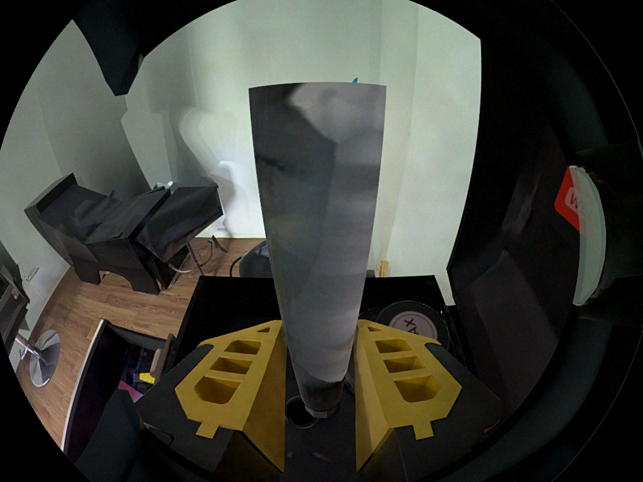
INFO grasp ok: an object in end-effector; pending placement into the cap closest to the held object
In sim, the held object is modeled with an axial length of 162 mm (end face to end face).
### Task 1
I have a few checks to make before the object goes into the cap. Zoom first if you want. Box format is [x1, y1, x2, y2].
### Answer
[260, 350, 390, 480]
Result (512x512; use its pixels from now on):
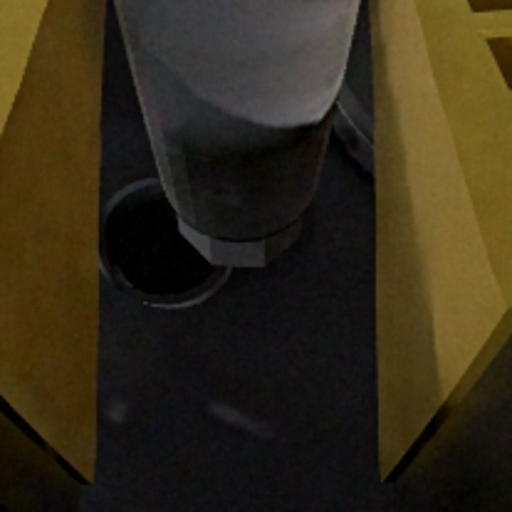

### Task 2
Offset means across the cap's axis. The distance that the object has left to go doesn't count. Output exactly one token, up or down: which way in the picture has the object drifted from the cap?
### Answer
up

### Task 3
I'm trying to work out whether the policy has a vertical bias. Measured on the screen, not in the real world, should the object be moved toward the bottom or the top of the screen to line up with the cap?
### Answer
Bottom

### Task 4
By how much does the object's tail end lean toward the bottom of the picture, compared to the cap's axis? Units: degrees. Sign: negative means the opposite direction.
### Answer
-14

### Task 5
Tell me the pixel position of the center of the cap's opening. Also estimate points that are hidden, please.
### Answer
[162, 239]

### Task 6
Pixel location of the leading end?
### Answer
[241, 214]

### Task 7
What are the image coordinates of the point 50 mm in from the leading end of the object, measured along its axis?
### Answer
[237, 70]

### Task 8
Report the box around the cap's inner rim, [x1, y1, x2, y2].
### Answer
[101, 186, 222, 294]

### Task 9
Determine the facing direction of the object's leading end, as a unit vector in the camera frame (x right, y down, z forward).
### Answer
[0.01, 0.89, 0.46]

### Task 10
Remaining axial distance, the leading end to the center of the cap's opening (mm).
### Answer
Can't tell exactly when looking along the axis: roughly 17 to 36 mm. A look from the side would help.

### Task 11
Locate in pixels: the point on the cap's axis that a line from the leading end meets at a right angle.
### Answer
[151, 227]

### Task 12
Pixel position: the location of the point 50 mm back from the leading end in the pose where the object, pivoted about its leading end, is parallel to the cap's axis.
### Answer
[234, 159]

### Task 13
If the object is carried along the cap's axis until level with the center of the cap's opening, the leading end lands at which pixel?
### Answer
[242, 227]

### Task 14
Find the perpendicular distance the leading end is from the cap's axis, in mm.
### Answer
14.9 mm
